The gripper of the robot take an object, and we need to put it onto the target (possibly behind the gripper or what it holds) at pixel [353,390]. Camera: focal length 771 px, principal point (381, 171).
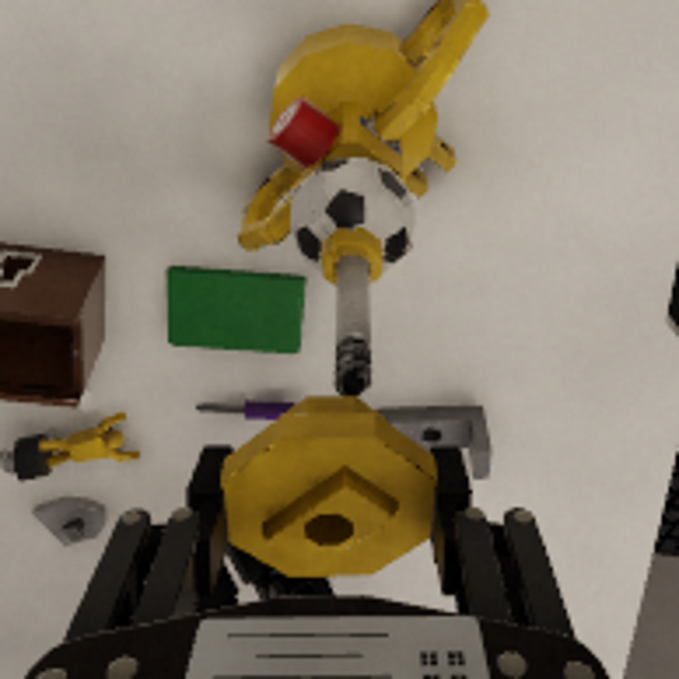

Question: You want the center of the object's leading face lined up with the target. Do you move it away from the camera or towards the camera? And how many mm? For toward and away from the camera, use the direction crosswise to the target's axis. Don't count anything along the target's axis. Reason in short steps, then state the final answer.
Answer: Leading end at (331, 435), target at (353, 390)
Gap along the axis ≈ 12.4 mm
Pushed straight on, it lands at (332, 398)
Its miss has a component of 8.2 px away from the camera
Scale that way ≈ 2.71 px/mm
Offset = 8.2 / 2.71 = 3.0 mm
Answer: 3.0 mm towards
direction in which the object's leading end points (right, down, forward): [-0.04, -0.49, 0.87]
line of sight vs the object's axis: 48°
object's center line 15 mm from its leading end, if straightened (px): (330, 486)
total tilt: 1°
